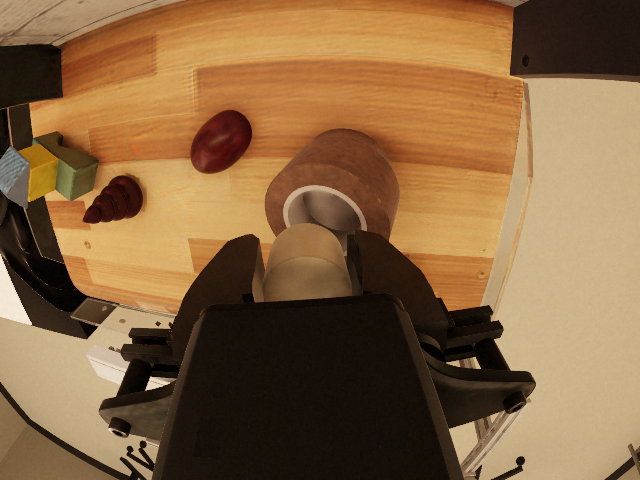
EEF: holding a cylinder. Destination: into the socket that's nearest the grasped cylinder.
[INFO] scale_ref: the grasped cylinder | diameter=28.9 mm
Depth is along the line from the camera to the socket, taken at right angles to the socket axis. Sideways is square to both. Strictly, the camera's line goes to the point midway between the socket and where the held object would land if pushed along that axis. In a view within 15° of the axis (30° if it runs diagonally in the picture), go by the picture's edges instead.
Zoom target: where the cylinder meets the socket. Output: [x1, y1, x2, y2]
[210, 130, 430, 350]
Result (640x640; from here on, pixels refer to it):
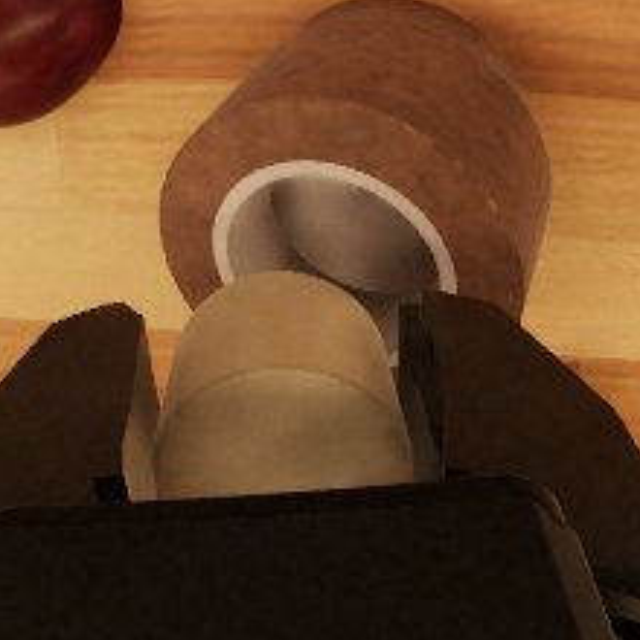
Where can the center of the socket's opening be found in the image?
(330, 273)
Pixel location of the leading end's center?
(280, 369)
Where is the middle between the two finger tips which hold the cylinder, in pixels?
(278, 376)
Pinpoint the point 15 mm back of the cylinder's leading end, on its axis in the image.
(280, 422)
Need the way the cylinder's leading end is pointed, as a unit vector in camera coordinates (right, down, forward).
[-0.05, -0.38, 0.93]
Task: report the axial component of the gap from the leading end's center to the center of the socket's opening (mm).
21.3
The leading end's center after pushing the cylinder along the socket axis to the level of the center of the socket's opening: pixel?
(331, 276)
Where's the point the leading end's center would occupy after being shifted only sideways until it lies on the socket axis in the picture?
(278, 366)
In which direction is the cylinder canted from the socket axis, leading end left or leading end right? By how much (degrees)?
12.1° left
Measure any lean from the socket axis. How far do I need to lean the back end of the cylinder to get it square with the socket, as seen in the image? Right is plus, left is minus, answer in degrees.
-12.1°
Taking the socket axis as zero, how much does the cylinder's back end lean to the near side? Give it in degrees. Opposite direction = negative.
27.0
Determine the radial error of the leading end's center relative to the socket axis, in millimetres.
0.6
